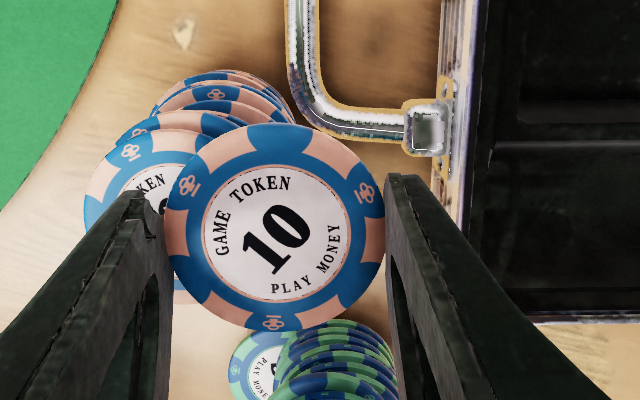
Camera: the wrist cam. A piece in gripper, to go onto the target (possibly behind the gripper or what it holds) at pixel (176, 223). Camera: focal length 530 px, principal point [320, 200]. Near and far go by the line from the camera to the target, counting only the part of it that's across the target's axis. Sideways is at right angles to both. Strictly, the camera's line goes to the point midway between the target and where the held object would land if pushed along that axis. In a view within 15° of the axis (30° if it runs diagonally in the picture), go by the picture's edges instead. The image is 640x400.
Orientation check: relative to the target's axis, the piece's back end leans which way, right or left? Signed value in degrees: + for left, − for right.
-2

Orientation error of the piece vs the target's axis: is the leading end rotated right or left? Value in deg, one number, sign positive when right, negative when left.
-2

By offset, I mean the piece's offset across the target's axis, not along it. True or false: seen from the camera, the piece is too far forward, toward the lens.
True

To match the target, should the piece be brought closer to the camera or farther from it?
Farther

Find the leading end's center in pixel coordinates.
[277, 229]

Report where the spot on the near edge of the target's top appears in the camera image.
[211, 140]

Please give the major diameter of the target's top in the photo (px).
191 px

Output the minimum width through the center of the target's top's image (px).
171 px

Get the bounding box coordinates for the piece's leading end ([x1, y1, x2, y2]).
[166, 121, 385, 324]

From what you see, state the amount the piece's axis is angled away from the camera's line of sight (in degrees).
22°

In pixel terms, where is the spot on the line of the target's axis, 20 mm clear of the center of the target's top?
[147, 265]

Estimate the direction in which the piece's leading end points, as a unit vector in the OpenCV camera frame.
[-0.04, -0.32, 0.95]

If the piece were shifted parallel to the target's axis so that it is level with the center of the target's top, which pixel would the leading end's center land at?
[282, 202]
